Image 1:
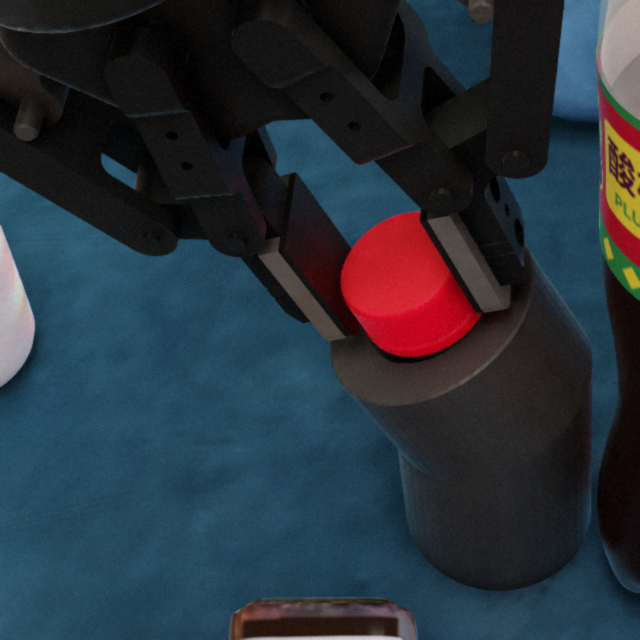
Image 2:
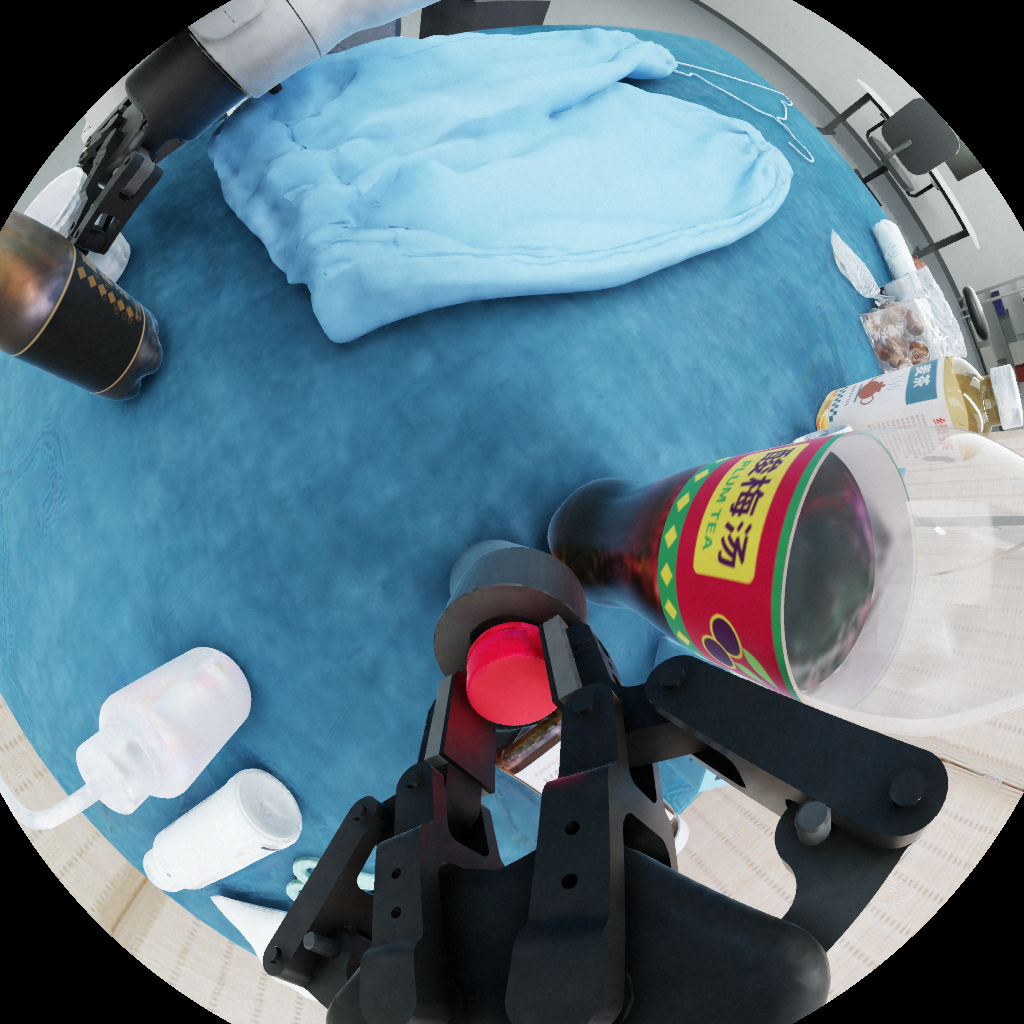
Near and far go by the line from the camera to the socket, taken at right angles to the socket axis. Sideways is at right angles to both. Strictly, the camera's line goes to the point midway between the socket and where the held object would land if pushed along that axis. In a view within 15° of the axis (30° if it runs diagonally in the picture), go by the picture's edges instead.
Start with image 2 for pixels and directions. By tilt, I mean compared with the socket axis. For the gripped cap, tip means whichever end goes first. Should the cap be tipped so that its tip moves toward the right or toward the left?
Its tip should move toward the right.
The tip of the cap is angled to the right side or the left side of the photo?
It is angled to the left side.
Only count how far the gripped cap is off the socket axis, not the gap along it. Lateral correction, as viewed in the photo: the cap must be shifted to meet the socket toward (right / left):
Left
